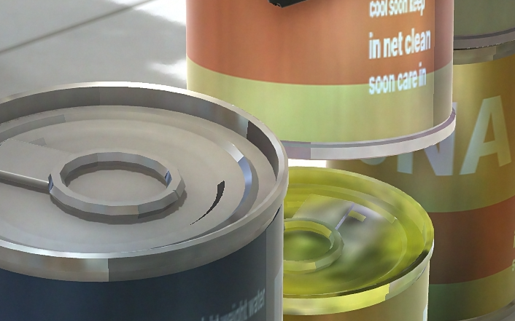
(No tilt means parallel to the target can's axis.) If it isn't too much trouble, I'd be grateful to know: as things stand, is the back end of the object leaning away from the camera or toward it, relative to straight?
Away
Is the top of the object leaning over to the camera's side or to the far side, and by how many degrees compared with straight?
To the far side, 12 degrees.
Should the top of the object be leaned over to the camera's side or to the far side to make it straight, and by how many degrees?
To the camera's side, 12 degrees.
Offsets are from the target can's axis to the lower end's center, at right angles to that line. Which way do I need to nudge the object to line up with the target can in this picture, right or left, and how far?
Left, 3 mm
